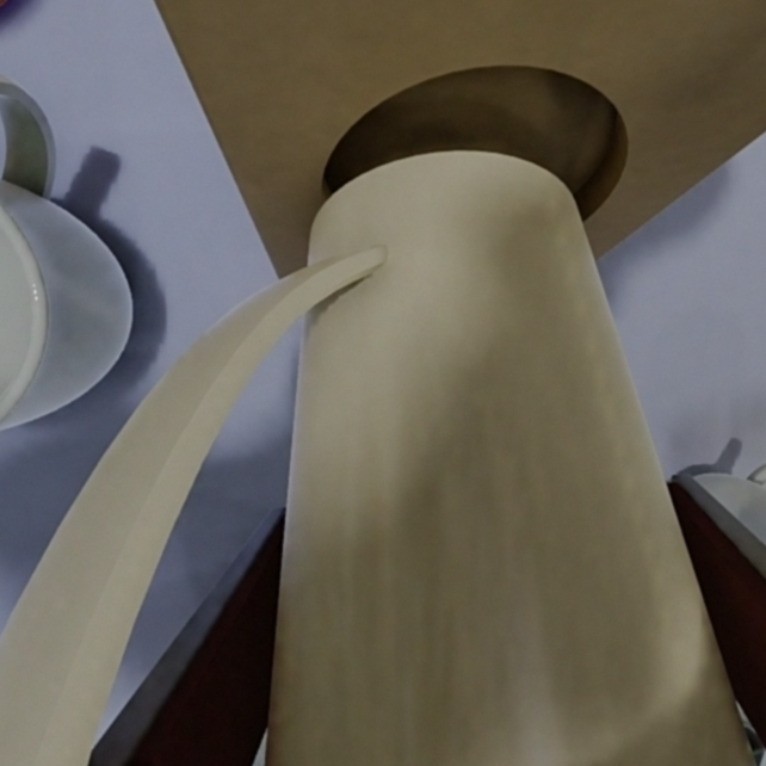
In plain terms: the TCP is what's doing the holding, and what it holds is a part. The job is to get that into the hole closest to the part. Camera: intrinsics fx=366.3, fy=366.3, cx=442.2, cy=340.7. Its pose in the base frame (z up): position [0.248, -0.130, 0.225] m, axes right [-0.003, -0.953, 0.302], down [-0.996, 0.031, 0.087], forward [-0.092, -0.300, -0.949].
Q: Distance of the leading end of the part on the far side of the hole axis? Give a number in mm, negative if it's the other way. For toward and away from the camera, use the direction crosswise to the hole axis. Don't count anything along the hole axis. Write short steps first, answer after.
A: Leading end at (444, 249), hole at (471, 205)
Gap along the axis ≈ 5.9 mm
Pushed straight in, it lands at (442, 229)
Its miss has a component of 19.0 px to the far side
Scale that way ≈ 2.18 px/mm
Offset = 19.0 / 2.18 = 8.7 mm
=> 8.7
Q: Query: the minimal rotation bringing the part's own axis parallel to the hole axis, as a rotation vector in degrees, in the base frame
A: [1, -2, 1]
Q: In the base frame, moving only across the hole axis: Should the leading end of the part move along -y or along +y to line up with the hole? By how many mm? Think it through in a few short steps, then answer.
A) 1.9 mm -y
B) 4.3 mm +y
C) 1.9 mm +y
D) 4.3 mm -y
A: Move right ≈ 8.4 mm, along [0.14, -0.92, 0.36]
Move to the far side ≈ -8.8 mm, along [-0.33, -0.39, -0.86]
y: 8.4 × -0.92 + -8.8 × -0.39 = -4.3 mm
=> D
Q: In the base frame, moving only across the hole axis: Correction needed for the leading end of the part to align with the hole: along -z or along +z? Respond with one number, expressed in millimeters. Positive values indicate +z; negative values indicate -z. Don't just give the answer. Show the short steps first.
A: Move right ≈ 8.4 mm, along [0.14, -0.92, 0.36]
Move to the far side ≈ -8.8 mm, along [-0.33, -0.39, -0.86]
z: 8.4 × 0.36 + -8.8 × -0.86 = 10.6 mm
=> 10.6
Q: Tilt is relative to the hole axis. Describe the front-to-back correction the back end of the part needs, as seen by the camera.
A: Leaning away from the camera
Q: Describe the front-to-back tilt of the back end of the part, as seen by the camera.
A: Leaning toward the camera
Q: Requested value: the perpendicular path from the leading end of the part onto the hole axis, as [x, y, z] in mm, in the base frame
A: [4.0, -4.3, 10.6]
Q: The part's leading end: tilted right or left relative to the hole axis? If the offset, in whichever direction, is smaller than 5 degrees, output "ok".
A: ok
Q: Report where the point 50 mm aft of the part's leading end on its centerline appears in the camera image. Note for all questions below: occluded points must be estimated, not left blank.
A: (465, 441)
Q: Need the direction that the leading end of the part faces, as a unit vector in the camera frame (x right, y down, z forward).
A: [-0.10, -0.95, 0.29]
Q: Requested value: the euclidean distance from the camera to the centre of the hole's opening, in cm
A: 9.7 cm
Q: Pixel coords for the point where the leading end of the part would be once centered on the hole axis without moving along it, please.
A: (474, 226)
